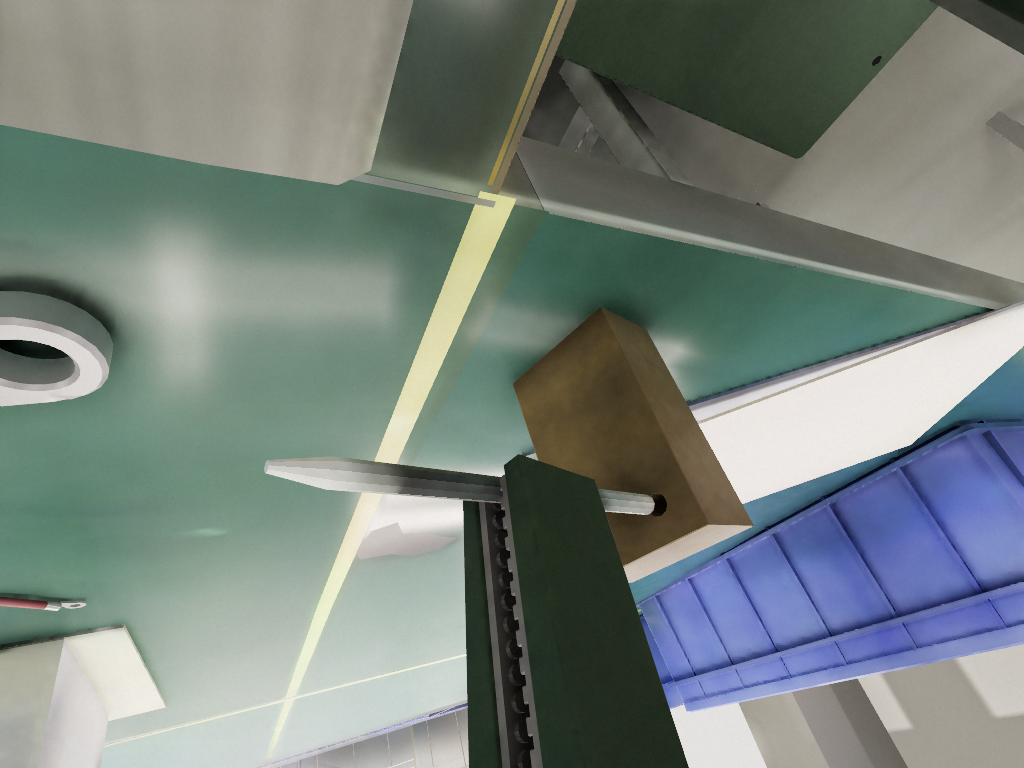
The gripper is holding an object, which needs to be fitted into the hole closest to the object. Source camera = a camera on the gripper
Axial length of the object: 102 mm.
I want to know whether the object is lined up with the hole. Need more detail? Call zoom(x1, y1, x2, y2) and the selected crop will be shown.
zoom(600, 460, 700, 560)
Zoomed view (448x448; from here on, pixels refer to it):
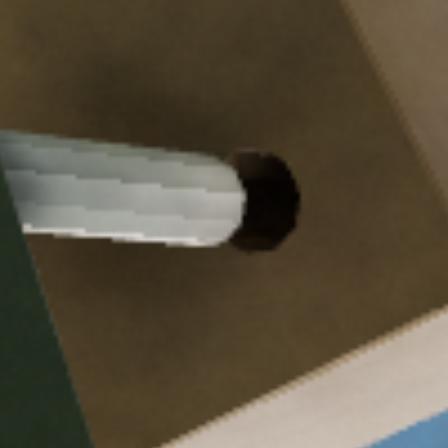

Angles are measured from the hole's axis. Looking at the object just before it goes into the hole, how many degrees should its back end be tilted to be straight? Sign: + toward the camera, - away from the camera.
+2°

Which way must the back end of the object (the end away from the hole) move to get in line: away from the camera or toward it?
Toward it

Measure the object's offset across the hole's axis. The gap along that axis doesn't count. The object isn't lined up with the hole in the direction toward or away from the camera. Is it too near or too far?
Too far

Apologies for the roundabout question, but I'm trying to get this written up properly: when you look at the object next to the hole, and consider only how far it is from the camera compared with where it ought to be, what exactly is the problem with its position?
It's too far from the camera

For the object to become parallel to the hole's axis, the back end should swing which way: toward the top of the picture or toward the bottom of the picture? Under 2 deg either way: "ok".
ok

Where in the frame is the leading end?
(215, 201)

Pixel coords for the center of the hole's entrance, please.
(252, 200)

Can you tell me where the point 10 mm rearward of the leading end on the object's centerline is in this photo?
(120, 191)

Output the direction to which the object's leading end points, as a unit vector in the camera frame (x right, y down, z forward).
[0.74, 0.21, 0.64]

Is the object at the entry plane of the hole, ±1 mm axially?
yes

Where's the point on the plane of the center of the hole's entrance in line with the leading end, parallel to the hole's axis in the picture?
(222, 201)
